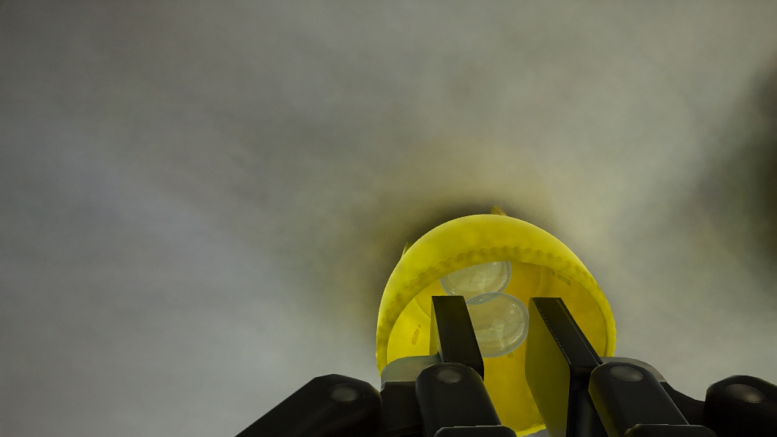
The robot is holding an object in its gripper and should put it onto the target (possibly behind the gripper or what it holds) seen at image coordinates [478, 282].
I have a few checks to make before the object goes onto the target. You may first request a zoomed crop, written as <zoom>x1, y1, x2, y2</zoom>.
<zoom>410, 220, 580, 390</zoom>
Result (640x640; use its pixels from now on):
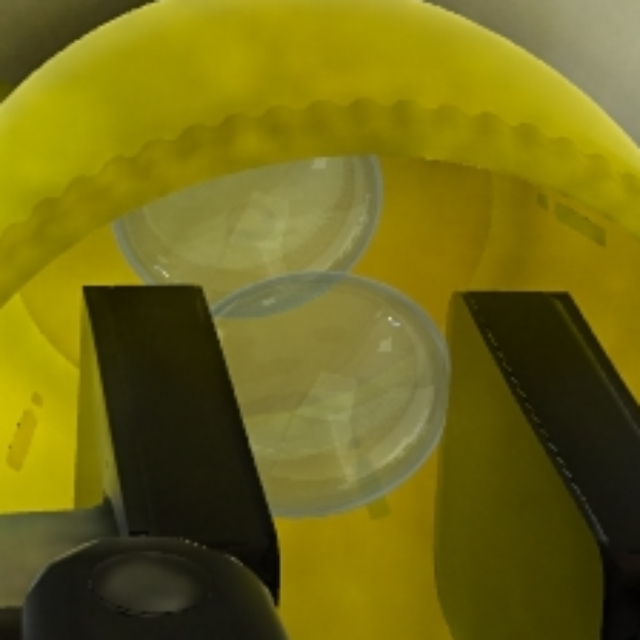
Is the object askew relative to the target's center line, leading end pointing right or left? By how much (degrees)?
Right, 4°
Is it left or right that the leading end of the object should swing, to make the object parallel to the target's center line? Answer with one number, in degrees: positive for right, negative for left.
-4
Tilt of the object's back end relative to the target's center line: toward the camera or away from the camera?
Away
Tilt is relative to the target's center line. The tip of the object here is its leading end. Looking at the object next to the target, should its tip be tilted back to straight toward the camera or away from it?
Its tip should be tilted back away from the camera.
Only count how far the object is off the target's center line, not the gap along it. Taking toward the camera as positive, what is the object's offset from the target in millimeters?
2 mm
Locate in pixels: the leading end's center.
(300, 366)
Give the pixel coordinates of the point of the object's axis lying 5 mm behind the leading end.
(310, 424)
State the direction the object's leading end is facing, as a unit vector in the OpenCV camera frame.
[-0.02, -0.62, 0.79]
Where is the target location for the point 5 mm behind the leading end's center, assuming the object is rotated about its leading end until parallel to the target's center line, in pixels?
(313, 414)
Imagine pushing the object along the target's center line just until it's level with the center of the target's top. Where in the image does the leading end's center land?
(255, 207)
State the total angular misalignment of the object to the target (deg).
9°
